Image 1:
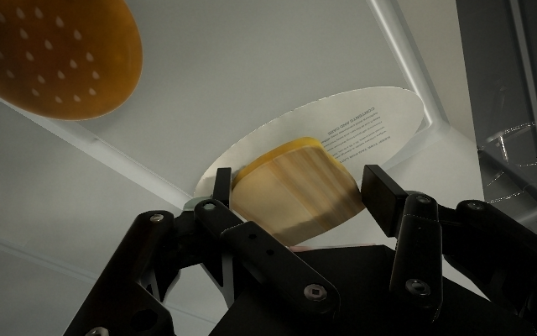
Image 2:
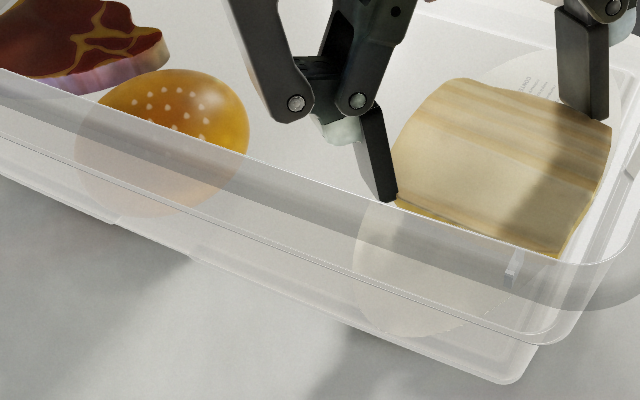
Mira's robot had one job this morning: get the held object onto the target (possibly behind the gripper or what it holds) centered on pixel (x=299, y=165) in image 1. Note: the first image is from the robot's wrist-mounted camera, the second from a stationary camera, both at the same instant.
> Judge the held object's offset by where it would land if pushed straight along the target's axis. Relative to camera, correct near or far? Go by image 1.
Near
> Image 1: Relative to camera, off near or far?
Far
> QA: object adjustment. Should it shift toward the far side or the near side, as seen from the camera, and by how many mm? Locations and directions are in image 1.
Near side, 6.0 mm
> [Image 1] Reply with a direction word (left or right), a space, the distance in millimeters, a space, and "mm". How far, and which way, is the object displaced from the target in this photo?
left 5.5 mm
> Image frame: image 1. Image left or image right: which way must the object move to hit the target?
Image right
